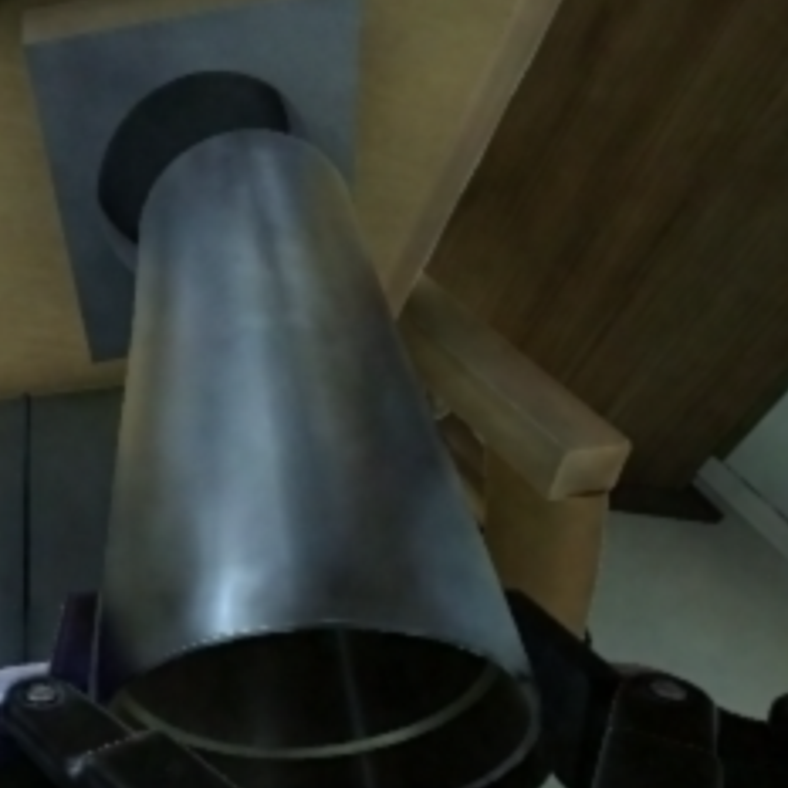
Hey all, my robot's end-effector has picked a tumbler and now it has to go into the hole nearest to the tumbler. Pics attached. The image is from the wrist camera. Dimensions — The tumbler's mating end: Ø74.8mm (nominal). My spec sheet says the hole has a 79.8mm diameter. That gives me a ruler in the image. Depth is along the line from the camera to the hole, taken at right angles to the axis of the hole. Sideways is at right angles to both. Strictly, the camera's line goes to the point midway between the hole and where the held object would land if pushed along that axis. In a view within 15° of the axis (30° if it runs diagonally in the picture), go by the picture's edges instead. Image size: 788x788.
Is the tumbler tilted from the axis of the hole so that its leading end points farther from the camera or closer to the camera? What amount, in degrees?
0.2 degrees closer

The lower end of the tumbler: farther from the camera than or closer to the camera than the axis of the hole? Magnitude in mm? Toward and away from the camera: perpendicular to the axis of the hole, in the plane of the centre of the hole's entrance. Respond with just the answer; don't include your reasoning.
14.1 mm farther

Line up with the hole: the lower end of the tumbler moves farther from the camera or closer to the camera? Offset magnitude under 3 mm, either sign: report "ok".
closer

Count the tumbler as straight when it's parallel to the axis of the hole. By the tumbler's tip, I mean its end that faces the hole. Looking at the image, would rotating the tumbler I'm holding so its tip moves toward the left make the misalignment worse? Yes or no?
No

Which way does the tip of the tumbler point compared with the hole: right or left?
Right

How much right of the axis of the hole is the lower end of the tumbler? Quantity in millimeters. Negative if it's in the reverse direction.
4.5

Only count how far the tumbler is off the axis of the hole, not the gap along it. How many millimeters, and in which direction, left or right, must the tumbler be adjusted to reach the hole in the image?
4.5 mm, left

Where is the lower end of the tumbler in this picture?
[244, 233]

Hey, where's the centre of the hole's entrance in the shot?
[207, 192]

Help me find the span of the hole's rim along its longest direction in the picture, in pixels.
232

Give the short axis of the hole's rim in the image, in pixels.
209

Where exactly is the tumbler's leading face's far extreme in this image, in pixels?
[285, 310]

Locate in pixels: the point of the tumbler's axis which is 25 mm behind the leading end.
[249, 270]

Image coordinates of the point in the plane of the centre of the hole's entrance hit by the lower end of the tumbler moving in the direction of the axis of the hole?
[235, 218]
